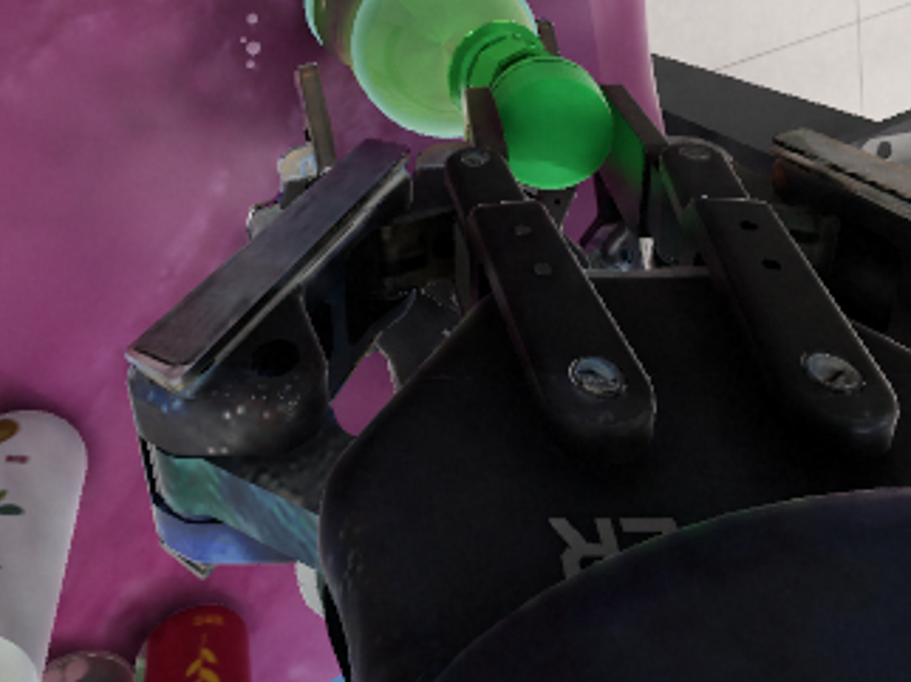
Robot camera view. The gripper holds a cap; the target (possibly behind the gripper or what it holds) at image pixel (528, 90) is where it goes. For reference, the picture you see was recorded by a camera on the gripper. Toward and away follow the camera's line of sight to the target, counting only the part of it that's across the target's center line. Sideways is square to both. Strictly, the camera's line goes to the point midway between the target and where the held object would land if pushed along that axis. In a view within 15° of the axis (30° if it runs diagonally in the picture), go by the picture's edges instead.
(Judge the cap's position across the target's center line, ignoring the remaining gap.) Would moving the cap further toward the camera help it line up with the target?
Yes

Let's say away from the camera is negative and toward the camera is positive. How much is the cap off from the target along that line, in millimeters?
-2.1 mm

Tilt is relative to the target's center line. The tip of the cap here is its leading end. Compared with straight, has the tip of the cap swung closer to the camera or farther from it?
farther

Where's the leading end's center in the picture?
[542, 109]

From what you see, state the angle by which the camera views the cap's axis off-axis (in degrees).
26

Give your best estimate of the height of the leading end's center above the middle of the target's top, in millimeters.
7.2

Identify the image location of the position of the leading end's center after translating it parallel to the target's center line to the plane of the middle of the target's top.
[529, 102]

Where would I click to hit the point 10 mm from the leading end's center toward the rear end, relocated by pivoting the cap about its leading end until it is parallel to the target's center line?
[562, 120]

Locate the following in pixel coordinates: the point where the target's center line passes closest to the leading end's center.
[541, 97]
